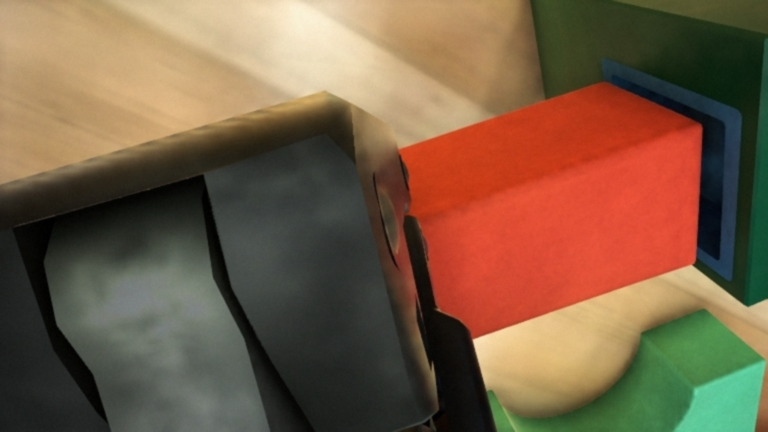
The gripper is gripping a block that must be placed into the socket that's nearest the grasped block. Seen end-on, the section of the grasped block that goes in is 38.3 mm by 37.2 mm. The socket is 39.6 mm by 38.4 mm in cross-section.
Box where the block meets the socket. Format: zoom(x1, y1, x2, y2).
zoom(320, 0, 740, 420)
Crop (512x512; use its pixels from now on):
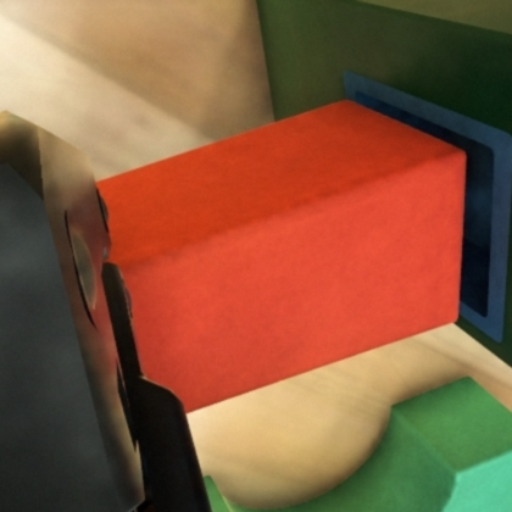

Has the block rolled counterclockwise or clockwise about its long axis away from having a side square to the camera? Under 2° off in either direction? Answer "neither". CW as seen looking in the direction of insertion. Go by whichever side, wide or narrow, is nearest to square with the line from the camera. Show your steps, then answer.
Across its leading end, its midline runs from (401, 119) to (403, 276)
Square to the camera, that would run from (372, 120) to (433, 287)
So it's rolled about 33° clockwise
Answer: Clockwise

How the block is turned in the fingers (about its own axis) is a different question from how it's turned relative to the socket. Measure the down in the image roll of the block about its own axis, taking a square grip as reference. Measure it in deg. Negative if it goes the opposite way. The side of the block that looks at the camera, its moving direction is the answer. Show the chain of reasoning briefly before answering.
Across its leading end, its midline runs from (401, 119) to (403, 276)
Square in the fingers, that would run from (403, 120) to (401, 275)
So it's rolled about 2° up in the image
Answer: -2

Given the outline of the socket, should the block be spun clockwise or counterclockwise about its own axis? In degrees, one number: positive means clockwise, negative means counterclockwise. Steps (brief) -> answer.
Across its leading end, its midline runs from (401, 119) to (403, 276)
Matched to the socket, that would run from (403, 120) to (401, 275)
So it's rolled about 2° counterclockwise
Answer: 2

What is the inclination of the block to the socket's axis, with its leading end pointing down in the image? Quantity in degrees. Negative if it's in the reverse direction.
4

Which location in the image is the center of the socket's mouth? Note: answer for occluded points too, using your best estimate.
(417, 199)

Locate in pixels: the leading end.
(402, 203)

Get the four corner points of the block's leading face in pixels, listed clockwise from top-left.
(348, 96), (471, 149), (463, 322), (355, 240)

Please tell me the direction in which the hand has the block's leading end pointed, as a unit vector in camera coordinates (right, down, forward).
[0.95, -0.31, 0.03]

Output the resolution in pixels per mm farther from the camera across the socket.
2.7

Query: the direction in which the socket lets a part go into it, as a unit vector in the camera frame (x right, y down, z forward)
[0.93, -0.37, 0.04]

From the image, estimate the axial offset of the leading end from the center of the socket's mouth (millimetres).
3.3 mm

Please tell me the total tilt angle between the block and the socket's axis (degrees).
4°
